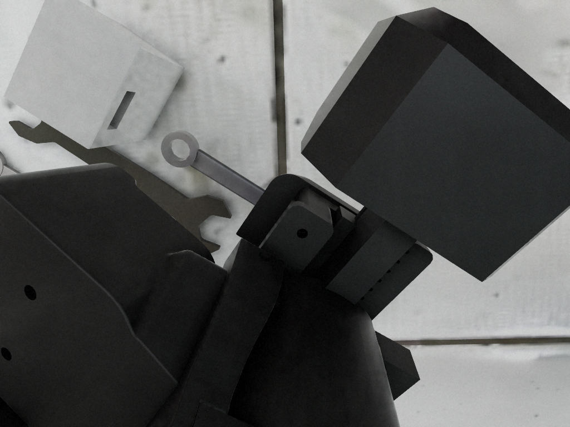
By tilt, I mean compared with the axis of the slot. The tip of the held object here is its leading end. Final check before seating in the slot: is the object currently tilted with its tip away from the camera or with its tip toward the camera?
It is tilted with its tip 3° toward the camera.
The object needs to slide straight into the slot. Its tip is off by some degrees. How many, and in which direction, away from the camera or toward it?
3 degrees, toward the camera.
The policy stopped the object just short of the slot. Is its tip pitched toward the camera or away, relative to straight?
Its tip is pitched toward the camera.
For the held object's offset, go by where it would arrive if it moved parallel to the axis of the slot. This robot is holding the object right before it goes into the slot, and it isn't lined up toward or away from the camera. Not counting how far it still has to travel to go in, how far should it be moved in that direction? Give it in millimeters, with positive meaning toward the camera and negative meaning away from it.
-7.3 mm
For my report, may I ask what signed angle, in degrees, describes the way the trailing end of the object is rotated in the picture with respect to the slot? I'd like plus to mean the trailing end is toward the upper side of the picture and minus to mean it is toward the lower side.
+2°
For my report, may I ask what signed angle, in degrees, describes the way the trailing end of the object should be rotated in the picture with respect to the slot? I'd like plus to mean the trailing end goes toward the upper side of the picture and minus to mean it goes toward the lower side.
-2°
